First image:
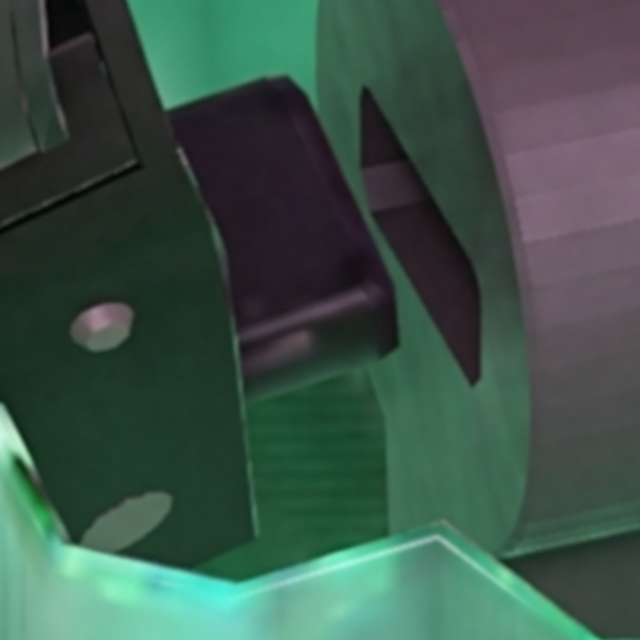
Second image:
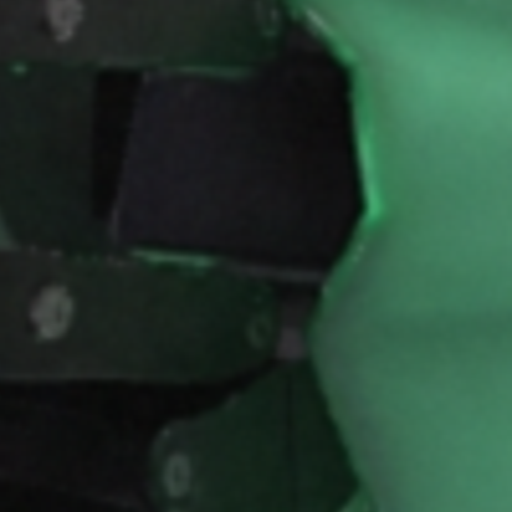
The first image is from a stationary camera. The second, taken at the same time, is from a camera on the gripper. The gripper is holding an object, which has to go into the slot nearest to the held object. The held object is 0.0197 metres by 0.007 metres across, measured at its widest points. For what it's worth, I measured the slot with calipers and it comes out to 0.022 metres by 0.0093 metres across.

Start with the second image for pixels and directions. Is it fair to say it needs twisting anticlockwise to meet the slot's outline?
Yes
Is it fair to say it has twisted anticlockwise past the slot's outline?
No
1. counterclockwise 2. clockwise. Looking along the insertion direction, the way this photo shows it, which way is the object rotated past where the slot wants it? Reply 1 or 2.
2
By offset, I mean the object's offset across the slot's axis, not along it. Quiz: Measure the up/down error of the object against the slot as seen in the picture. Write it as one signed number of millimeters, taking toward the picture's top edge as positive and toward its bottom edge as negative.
-4.5 mm
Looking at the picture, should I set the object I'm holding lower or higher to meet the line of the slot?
higher
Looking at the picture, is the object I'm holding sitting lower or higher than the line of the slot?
lower
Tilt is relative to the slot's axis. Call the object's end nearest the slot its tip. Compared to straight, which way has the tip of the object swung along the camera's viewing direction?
Toward the camera
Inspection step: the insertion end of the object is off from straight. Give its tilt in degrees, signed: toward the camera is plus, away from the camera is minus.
8°
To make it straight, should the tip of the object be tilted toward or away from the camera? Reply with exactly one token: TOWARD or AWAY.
AWAY
